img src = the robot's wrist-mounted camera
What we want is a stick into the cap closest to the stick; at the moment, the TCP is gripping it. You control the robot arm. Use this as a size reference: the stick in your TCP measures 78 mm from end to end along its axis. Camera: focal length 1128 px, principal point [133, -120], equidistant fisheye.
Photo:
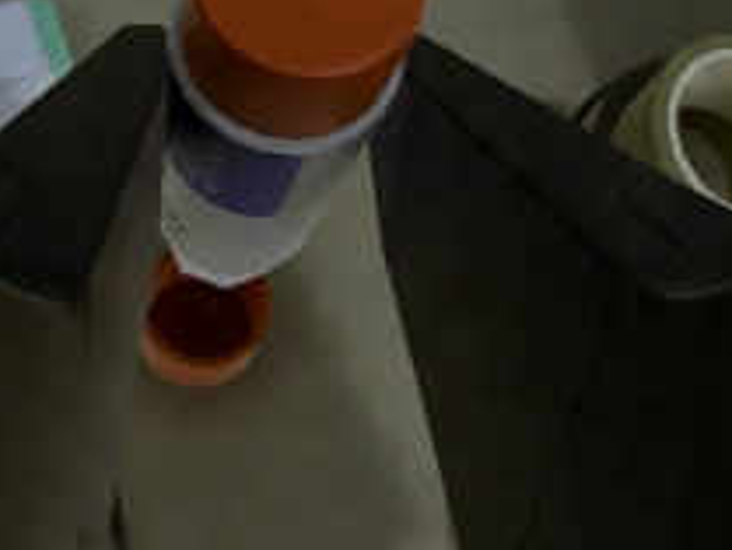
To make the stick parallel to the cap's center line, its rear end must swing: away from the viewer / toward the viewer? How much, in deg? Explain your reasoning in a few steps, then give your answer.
Bottom at [224, 228]
50 mm back along its center line: [268, 100]
If it were straight, that would be at [267, 69]
The difference has a component of 29.7 px toward the viewer
At about 9.18 px/mm, that's 29.7 / 9.18 = 3.2 mm
Its rear end leans asin(3.2 / 50) = 4° that way, so its bottom points away from the viewer
Answer: 4° away
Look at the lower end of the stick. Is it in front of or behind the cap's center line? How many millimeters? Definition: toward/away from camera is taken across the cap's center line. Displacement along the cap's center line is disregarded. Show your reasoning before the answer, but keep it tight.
Bottom at [224, 228], cap at [205, 303]
Gap along the axis ≈ 28.3 mm
Pushed straight in, it lands at [209, 282]
Its miss has a component of 20.8 px away from the viewer
Scale that way ≈ 5.94 px/mm
Offset = 20.8 / 5.94 = 3.5 mm
Answer: 3.5 mm behind
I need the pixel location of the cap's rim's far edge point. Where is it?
[220, 251]
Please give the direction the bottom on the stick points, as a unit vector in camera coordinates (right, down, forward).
[-0.01, 0.53, 0.85]
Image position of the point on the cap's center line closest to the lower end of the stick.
[220, 252]
